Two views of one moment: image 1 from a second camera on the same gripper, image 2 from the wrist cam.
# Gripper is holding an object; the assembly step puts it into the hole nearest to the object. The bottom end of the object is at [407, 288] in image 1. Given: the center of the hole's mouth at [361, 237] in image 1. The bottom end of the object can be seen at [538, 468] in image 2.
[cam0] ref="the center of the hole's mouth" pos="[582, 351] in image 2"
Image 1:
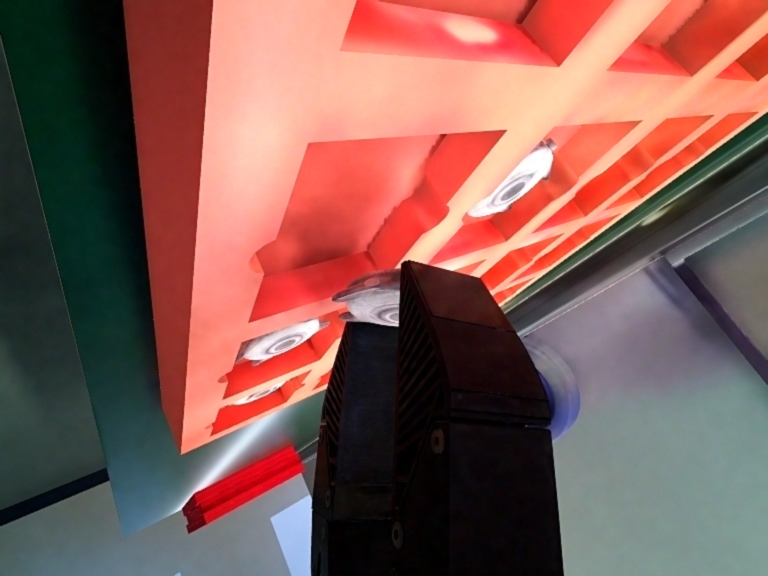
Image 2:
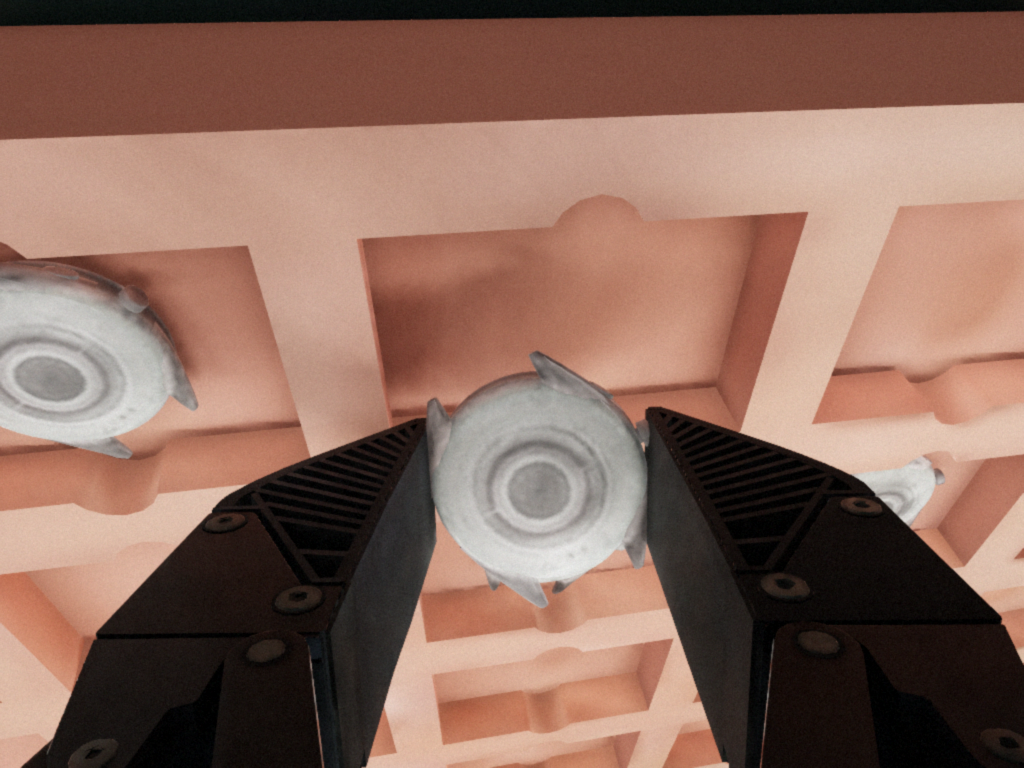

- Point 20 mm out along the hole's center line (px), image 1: [390, 291]
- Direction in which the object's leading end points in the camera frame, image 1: [0.03, -0.94, 0.35]
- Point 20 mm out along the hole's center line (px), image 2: [608, 421]
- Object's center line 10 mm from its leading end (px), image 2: [538, 490]
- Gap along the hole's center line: 17 mm
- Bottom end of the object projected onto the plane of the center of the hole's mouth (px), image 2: [522, 410]
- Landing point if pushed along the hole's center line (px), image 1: [385, 249]
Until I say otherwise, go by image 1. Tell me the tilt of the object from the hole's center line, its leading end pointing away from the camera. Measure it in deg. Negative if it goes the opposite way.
7
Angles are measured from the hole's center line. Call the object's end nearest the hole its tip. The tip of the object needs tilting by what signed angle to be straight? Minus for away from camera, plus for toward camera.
+7°
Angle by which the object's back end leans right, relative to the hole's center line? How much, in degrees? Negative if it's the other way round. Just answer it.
-28
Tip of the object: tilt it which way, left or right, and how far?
28° to the left
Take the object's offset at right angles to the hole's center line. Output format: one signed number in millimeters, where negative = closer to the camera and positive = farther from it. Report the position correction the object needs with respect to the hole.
-19
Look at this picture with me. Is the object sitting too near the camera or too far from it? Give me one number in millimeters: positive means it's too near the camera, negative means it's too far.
-19 mm
